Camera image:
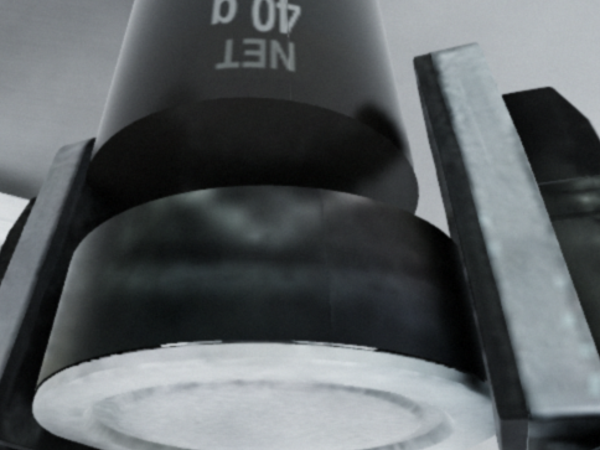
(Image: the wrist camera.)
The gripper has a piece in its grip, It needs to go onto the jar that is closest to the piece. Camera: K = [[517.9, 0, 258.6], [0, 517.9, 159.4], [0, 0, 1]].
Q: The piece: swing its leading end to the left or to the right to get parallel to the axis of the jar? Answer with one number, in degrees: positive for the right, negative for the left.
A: 0

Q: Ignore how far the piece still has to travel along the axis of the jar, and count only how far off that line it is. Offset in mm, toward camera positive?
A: 2.5 mm

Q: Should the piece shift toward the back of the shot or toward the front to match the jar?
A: Toward the back

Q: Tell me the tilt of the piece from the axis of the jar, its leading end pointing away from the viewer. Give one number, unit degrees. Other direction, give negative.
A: 1

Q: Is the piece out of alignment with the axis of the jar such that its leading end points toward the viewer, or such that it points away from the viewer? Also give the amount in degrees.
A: away, 1°

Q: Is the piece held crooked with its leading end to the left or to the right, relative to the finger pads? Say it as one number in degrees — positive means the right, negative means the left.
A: -1

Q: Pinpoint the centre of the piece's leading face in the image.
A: [267, 298]

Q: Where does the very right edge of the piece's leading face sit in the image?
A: [459, 302]

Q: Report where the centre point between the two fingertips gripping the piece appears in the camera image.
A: [273, 137]

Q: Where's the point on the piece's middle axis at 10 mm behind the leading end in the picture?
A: [267, 399]

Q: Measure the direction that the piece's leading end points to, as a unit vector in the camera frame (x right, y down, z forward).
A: [0.02, -0.78, 0.63]

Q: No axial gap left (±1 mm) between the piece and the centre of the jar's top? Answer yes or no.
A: no

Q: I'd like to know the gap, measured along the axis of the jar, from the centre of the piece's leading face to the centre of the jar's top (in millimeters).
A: 12.2 mm

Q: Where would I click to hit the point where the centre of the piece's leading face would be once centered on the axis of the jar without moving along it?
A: [248, 307]

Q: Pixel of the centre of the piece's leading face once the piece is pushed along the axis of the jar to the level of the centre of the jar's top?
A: [268, 201]
